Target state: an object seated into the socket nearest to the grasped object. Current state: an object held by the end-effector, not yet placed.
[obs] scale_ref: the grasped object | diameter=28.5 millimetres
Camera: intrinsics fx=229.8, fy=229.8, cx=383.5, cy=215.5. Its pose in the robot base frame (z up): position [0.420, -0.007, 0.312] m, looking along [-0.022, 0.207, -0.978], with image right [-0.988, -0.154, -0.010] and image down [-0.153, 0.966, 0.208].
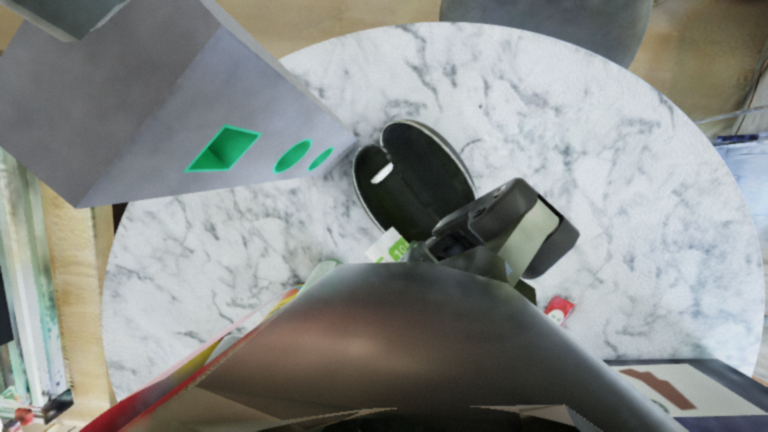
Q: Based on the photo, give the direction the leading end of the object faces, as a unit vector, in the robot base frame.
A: [0.79, -0.57, -0.22]
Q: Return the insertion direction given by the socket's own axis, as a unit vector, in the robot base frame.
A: [0.78, -0.63, 0.00]
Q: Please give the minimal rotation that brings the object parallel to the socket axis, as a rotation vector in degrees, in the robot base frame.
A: [-8, -10, -3]
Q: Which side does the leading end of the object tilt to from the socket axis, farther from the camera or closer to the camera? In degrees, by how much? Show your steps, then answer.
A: If it were straight, the object would be seen about 102° from end-on
It's seen about 89° from end-on
Its rear end leans 102 - 89 = 13° closer to the camera, so its leading end points farther from the camera
Answer: 13° farther
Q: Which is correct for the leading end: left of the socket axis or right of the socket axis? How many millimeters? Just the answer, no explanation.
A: 3.0 mm right
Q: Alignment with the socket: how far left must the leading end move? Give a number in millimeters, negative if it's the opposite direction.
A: 3.0
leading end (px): [378, 239]
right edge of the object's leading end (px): [392, 226]
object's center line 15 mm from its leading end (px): [392, 254]
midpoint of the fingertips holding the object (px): [405, 266]
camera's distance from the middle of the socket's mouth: 17.2 cm
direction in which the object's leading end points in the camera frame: [-0.69, -0.72, 0.08]
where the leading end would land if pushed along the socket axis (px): [297, 154]
